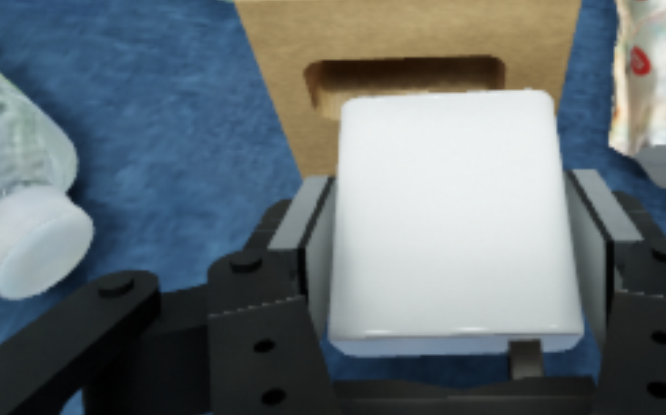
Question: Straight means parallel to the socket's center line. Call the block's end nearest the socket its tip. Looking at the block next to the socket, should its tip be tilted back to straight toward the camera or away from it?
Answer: Its tip should be tilted back away from the camera.

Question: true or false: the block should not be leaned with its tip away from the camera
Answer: false

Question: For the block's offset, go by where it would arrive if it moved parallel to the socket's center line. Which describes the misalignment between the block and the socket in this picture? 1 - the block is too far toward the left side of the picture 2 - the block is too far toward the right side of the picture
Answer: 2

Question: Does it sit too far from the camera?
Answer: No.
